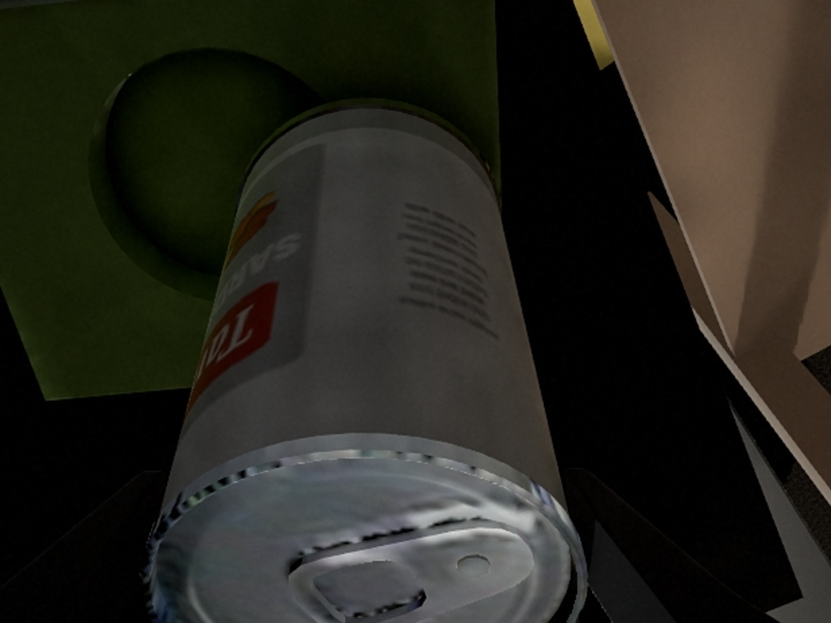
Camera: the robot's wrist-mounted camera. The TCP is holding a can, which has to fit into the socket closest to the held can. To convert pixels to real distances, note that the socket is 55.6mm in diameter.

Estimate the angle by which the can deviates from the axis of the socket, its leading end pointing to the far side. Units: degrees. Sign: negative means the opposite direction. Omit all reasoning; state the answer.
-8
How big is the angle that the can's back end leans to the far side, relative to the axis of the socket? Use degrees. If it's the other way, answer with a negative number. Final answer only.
8
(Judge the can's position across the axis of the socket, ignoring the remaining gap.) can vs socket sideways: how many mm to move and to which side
30.6 mm, left
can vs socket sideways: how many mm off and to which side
30.6 mm, right
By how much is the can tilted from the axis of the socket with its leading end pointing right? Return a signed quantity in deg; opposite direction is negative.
-2
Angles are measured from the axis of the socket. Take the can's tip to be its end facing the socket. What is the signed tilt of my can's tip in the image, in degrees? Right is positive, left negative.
-2°
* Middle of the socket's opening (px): (223, 186)
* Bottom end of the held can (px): (369, 224)
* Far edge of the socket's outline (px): (202, 299)
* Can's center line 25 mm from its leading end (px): (368, 297)
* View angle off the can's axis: 31°
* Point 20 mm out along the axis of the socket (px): (206, 223)
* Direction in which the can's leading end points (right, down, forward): [-0.01, -0.64, 0.77]
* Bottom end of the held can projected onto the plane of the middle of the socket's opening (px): (369, 206)
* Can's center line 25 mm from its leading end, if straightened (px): (367, 280)
